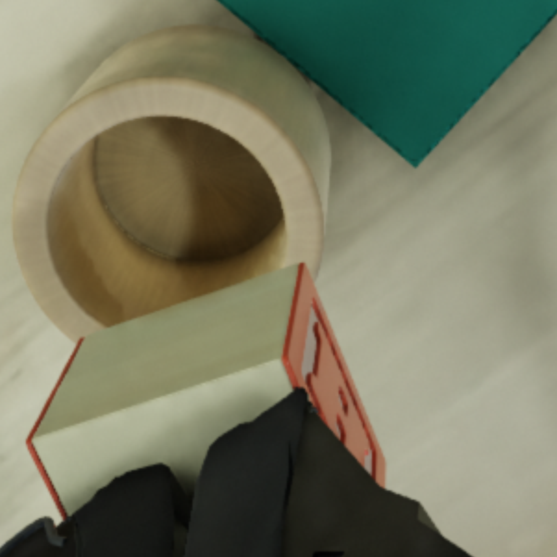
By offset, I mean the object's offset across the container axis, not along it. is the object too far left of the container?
no
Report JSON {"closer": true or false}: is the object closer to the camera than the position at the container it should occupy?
{"closer": true}
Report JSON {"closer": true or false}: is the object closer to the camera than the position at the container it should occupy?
{"closer": true}
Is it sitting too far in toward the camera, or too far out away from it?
Too far in toward the camera
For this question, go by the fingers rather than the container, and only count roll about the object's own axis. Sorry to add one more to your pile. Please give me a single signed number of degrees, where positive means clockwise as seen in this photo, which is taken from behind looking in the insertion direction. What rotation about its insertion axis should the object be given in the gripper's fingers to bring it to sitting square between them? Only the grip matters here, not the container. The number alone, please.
-4
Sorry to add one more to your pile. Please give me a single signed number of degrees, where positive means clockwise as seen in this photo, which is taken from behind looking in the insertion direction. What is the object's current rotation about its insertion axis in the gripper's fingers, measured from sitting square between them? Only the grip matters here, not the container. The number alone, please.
4
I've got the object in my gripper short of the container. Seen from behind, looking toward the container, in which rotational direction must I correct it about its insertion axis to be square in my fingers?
Counter-clockwise
